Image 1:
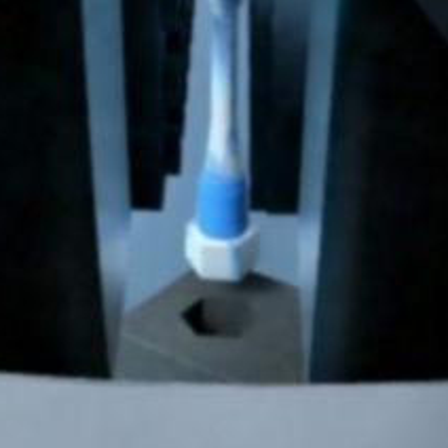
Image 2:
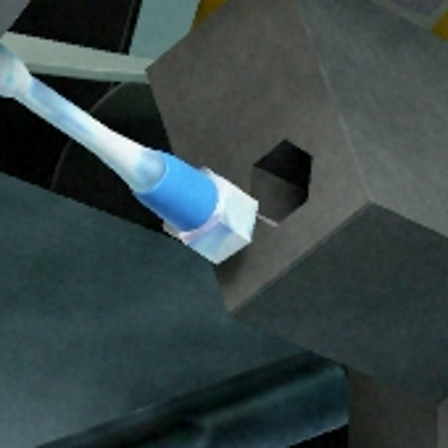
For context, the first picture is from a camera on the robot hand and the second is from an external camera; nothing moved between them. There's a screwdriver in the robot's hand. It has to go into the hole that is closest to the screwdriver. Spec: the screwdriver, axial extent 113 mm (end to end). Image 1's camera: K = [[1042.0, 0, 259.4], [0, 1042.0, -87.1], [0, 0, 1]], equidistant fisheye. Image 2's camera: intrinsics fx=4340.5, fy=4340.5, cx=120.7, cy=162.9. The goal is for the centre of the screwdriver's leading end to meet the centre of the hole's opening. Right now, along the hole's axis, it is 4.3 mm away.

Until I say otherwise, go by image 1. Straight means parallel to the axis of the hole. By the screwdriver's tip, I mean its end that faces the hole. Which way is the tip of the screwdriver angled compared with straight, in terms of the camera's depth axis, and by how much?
Away from the camera, 7.5°

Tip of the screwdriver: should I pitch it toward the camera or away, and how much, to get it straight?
Toward, 7.5°

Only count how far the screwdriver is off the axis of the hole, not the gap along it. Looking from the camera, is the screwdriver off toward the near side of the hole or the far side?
Far side

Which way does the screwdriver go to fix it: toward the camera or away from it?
Toward the camera, 6.9 mm.
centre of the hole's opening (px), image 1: [220, 316]
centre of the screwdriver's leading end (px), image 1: [222, 261]
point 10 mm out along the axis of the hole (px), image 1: [221, 250]
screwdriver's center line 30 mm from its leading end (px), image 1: [225, 61]
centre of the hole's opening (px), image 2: [279, 182]
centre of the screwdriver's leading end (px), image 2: [226, 226]
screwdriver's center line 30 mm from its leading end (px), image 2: [59, 111]
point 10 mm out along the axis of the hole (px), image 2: [220, 155]
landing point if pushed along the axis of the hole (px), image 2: [251, 237]
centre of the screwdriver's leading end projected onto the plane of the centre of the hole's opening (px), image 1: [222, 288]
